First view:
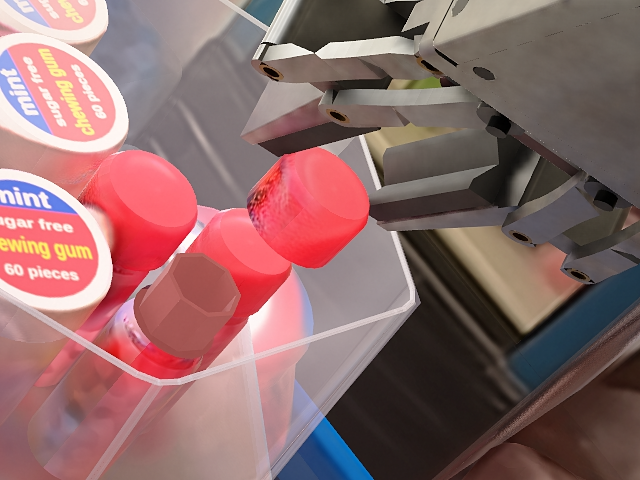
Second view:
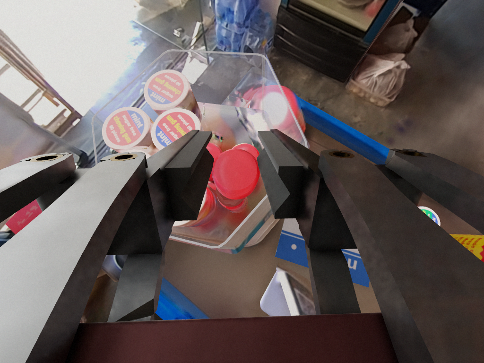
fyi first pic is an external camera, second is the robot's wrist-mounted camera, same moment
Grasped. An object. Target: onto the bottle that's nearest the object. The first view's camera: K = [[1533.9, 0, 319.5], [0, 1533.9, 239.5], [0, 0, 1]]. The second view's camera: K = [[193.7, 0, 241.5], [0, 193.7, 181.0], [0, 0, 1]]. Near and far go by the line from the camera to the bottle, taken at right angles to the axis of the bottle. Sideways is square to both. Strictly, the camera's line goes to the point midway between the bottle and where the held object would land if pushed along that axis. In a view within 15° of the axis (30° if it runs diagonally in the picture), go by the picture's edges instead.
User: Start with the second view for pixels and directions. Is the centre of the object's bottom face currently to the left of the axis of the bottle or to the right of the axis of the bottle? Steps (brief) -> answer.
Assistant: Bottom at x=235, y=178, bottle at x=229, y=188
Gap along the axis ≈ 32.1 mm
Pushed straight on, it lands at x=238, y=187
Its miss has a component of 9.4 px to the right
Scale that way ≈ 1.19 px/mm
Offset = 9.4 / 1.19 = 7.9 mm
So: Right

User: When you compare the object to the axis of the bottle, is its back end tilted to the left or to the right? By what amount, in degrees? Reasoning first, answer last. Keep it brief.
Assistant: Bottom at x=235, y=178
20 mm back along its center line: x=235, y=168
If it were straight, that would be at x=233, y=170
The difference has a component of 2.3 px to the right
At about 1.72 px/mm, that's 2.3 / 1.72 = 1.3 mm
Its back end leans asin(1.3 / 20) = 4° that way, so its bottom points to the left
So: Right, 4°

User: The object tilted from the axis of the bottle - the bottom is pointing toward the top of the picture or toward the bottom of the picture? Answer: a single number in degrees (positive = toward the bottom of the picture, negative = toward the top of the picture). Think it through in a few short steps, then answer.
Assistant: Bottom at x=235, y=178
20 mm back along its center line: x=235, y=168
If it were straight, that would be at x=233, y=170
The difference has a component of 1.5 px toward the top of the picture
At about 1.66 px/mm, that's 1.5 / 1.66 = 0.9 mm
Its back end leans asin(0.9 / 20) = 3° that way, so its bottom points toward the bottom of the picture
So: 3
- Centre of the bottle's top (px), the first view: x=205, y=284
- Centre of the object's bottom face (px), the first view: x=289, y=226
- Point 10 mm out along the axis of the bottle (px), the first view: x=223, y=263
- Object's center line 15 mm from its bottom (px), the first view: x=322, y=192
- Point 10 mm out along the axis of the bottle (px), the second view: x=227, y=186
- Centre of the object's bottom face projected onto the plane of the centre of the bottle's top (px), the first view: x=229, y=295

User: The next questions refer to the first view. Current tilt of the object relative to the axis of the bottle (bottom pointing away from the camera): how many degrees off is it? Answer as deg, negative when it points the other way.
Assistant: -4

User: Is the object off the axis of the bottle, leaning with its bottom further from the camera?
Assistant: No

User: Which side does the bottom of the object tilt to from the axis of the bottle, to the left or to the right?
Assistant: Left
